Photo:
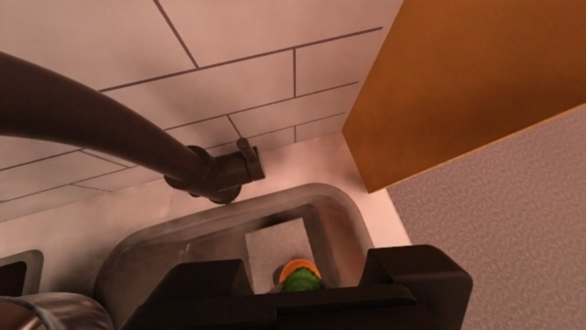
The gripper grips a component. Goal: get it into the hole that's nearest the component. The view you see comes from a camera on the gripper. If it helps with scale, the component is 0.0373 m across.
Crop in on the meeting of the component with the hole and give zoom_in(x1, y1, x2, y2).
zoom_in(230, 210, 330, 310)
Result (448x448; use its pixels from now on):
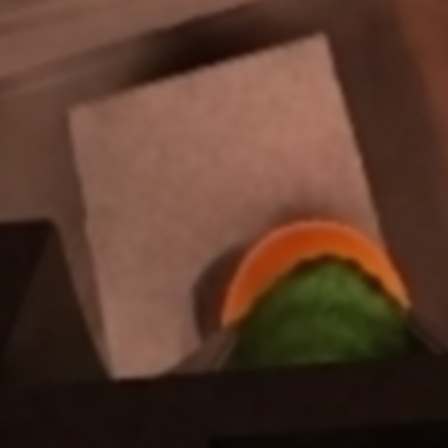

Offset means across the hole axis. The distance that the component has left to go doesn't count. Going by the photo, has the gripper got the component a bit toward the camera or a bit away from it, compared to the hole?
A bit toward the camera, 5.9 mm.

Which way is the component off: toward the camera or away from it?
Toward the camera, 5.9 mm.

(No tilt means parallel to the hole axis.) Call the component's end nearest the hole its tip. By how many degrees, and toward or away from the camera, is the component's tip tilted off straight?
5.3 degrees, away from the camera.

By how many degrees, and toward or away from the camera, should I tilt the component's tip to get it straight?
5.3 degrees, toward the camera.
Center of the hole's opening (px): (268, 338)
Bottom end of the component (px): (316, 320)
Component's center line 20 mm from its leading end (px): (318, 342)
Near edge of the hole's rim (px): (270, 237)
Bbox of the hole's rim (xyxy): [179, 237, 357, 447]
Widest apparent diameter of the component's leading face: 211 px
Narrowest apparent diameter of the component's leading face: 178 px
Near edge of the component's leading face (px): (317, 218)
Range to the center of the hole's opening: 20.3 cm
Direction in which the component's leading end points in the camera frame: [0.02, 0.41, 0.91]
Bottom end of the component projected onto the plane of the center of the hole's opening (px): (315, 308)
